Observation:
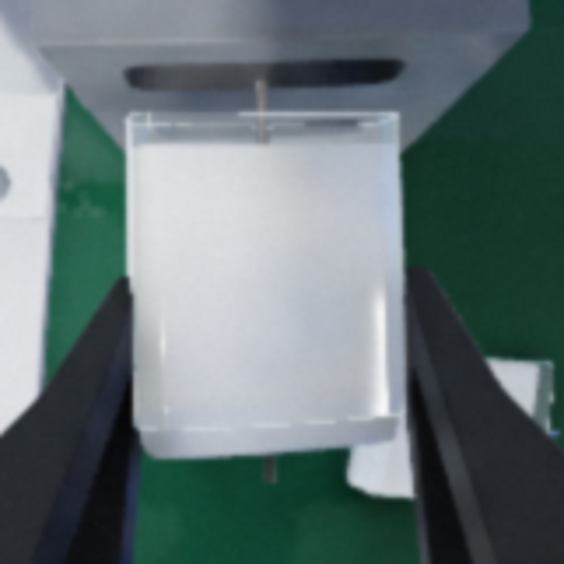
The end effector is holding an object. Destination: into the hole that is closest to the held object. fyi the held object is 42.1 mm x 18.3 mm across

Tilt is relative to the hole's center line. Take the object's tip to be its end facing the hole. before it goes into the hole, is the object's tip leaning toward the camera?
yes
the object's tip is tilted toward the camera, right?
yes
